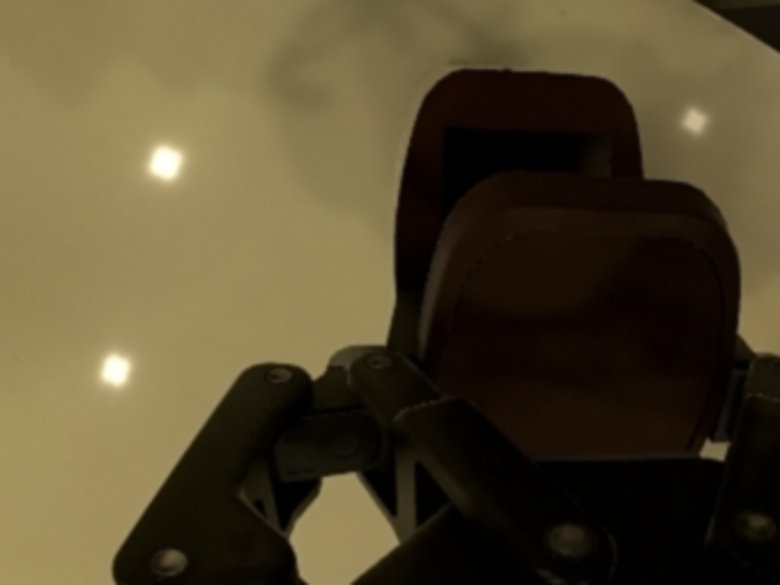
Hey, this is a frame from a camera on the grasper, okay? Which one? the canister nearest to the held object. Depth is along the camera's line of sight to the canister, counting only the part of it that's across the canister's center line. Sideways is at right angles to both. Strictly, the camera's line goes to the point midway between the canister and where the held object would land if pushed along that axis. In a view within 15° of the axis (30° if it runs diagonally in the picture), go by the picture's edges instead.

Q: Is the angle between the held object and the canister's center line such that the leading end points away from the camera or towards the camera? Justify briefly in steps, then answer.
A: Leading end at x=569, y=375
10 mm back along its center line: x=575, y=403
If it were straight, that would be at x=580, y=397
The difference has a component of 3.6 px away from the camera
At about 3.72 px/mm, that's 3.6 / 3.72 = 1.0 mm
Its back end leans asin(1.0 / 10) = 6° that way, so its leading end points towards the camera
Answer: towards

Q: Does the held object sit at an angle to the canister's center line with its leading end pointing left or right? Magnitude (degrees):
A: right, 10 degrees

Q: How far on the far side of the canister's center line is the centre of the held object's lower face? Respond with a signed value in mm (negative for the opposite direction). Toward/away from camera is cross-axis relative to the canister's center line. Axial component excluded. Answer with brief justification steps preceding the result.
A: Leading end at x=569, y=375, canister at x=522, y=254
Gap along the axis ≈ 25.6 mm
Pushed straight on, it lands at x=545, y=330
Its miss has a component of 77.1 px away from the camera
Scale that way ≈ 3.49 px/mm
Offset = 77.1 / 3.49 = 22.1 mm
Answer: 22.1
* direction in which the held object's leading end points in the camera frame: [0.02, -0.50, 0.87]
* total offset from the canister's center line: 22.5 mm
